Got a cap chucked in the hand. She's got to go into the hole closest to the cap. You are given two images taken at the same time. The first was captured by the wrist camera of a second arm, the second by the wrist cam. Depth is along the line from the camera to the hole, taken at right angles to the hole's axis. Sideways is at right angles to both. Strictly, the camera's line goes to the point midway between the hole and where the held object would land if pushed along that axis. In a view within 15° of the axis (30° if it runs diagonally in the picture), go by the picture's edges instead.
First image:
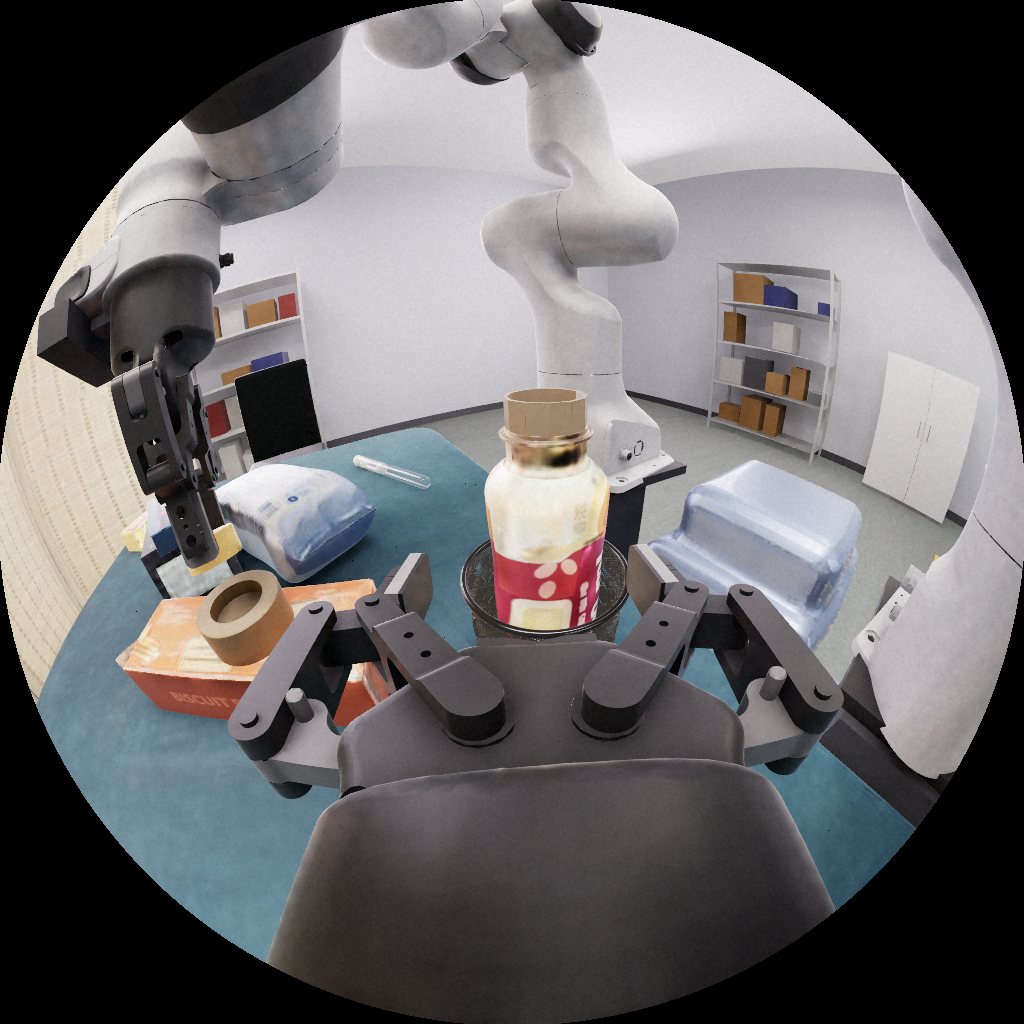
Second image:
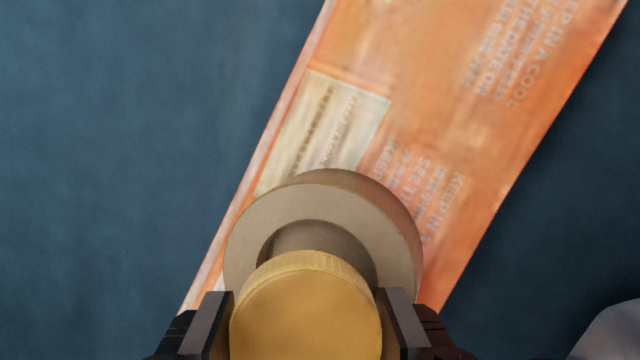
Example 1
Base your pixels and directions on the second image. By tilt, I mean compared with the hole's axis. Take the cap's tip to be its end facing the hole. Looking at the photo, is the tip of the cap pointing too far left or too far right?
It's pointing too far left.
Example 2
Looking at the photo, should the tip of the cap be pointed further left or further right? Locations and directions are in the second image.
It should be pointed further right.
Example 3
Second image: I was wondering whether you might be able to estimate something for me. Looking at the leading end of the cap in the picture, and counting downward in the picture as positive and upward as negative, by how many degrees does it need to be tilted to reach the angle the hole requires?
-4°
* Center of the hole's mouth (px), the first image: (235, 600)
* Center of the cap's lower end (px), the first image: (217, 561)
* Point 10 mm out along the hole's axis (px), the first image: (228, 588)
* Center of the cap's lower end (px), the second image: (305, 318)
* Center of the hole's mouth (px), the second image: (314, 280)
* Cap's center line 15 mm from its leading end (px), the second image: (305, 340)
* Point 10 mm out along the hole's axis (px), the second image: (306, 291)
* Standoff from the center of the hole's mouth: 27.9 mm
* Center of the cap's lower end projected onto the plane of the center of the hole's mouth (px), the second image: (329, 282)
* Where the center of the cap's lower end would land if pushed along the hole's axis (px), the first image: (235, 596)
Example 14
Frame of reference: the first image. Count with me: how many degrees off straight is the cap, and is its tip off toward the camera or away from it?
16 degrees, toward the camera.
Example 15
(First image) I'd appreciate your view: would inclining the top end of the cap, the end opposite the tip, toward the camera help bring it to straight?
Yes
